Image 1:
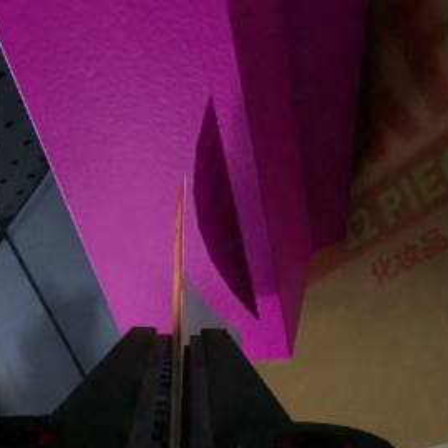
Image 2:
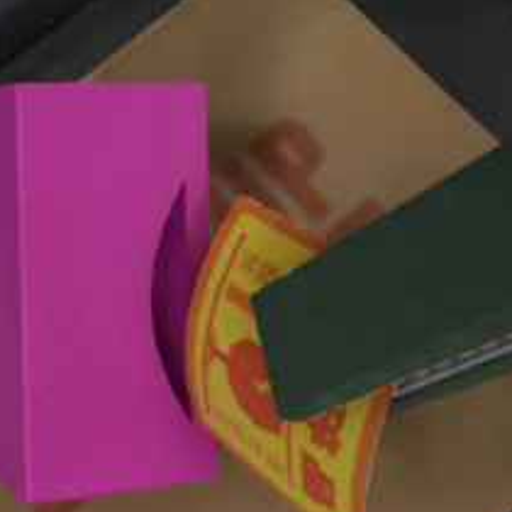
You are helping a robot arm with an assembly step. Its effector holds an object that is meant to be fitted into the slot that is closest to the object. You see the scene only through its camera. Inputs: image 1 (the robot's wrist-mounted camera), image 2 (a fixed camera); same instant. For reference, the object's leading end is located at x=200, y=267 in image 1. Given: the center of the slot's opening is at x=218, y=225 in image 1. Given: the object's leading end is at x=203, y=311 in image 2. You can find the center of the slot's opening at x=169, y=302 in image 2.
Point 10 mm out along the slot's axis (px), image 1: x=208, y=252
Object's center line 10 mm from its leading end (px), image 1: x=200, y=308
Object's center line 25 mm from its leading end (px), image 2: x=282, y=370
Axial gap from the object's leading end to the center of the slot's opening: 15.7 mm
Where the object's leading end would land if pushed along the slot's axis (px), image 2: x=167, y=301
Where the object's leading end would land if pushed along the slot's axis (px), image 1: x=216, y=224
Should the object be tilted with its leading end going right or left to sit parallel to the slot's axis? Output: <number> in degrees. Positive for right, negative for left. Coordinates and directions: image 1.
16
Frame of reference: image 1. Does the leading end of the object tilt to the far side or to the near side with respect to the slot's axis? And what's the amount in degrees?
13 degrees to the near side
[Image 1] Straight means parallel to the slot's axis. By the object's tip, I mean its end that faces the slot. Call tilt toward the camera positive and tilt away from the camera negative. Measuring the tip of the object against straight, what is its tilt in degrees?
+13°
